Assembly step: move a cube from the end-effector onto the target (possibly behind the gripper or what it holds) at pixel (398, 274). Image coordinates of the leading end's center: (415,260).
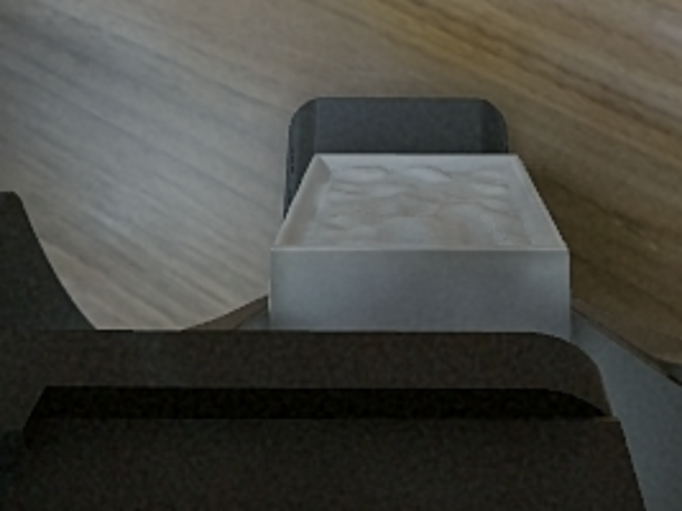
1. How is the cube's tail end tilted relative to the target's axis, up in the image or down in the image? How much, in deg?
Down, 16.8 deg
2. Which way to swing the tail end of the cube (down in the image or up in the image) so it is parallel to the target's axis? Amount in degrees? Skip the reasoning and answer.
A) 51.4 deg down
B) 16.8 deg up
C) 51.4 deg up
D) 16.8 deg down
B
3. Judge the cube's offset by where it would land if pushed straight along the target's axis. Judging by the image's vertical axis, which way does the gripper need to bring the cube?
Down
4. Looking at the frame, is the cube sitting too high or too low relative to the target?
Too high
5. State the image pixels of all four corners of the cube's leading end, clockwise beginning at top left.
(313,153), (518,153), (521,371), (310,370)
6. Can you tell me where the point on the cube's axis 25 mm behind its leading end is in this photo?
(417,317)
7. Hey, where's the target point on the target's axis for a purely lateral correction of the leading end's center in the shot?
(400,281)
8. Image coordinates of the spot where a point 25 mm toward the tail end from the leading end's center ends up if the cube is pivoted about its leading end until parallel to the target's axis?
(423,280)
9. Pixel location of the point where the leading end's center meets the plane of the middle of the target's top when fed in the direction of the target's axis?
(413,254)
